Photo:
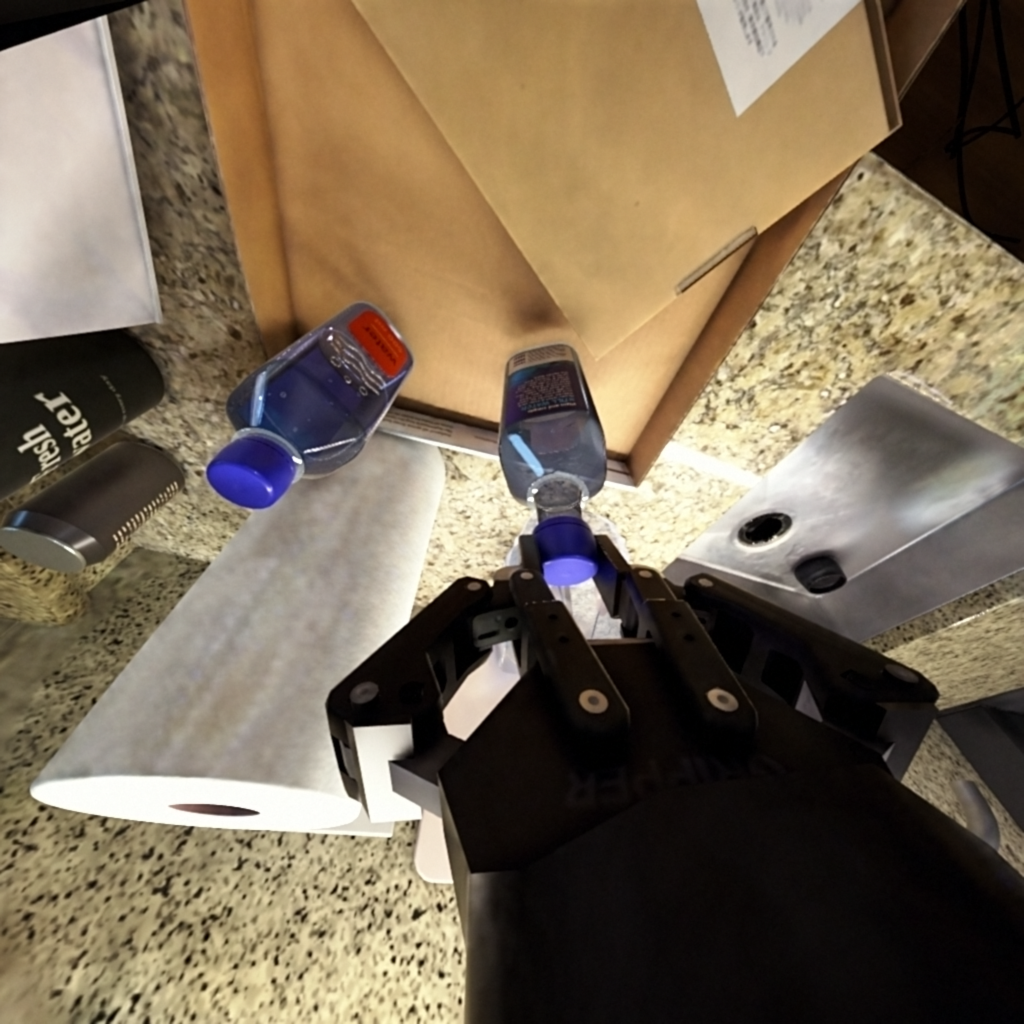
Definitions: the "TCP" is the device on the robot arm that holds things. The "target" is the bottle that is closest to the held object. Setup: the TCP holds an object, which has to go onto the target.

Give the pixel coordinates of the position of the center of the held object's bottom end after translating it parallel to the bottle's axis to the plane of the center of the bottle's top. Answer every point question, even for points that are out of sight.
(559,523)

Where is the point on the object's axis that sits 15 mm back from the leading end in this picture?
(564,560)

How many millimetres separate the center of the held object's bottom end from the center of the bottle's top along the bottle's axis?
7 mm

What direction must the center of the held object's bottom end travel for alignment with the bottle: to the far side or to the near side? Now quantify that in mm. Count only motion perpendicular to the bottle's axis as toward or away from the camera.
0 mm

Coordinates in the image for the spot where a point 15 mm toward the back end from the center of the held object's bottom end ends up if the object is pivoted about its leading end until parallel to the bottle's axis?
(563,557)

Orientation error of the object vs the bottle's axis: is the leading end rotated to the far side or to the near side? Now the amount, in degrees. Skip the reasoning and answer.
9° to the near side

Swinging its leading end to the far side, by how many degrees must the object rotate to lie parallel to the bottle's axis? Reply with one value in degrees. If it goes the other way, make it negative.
9

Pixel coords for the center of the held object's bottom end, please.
(561,533)

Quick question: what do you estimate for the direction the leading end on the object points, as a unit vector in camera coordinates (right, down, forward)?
[-0.01, -0.78, 0.62]
